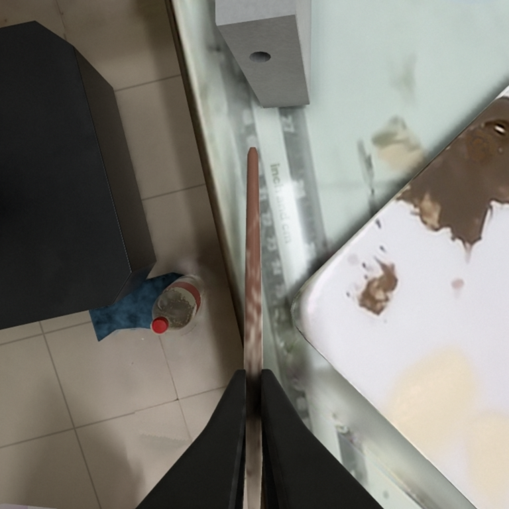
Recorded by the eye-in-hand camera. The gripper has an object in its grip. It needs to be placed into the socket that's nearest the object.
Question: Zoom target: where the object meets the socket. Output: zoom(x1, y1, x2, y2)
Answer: zoom(100, 0, 350, 250)
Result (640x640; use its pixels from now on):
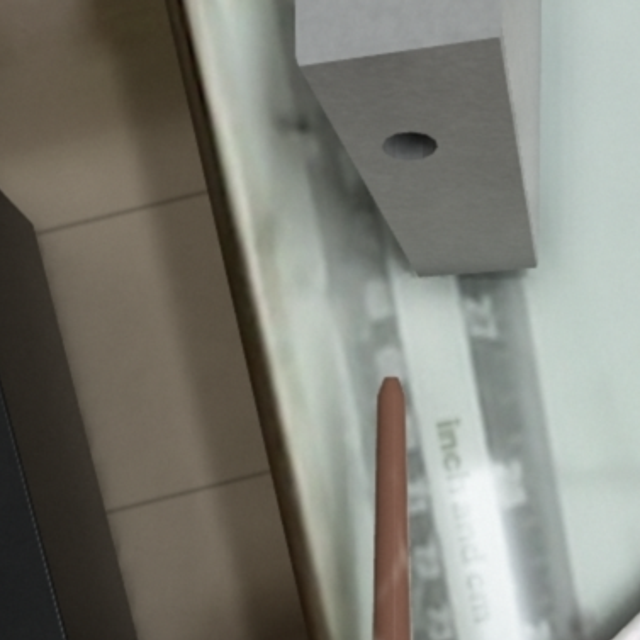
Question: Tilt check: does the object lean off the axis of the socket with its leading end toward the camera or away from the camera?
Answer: toward
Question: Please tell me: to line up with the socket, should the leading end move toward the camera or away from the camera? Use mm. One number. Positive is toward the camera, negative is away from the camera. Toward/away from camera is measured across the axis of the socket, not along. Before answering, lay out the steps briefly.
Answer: Leading end at [391, 377], socket at [409, 146]
Gap along the axis ≈ 23.4 mm
Pushed straight in, it lands at [390, 154]
Its miss has a component of 8.0 px away from the camera
Scale that way ≈ 4.74 px/mm
Offset = 8.0 / 4.74 = 1.7 mm
Answer: 1.7
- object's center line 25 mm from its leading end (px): [391, 602]
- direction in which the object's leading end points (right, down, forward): [0.00, -0.98, -0.18]
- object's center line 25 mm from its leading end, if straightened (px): [392, 604]
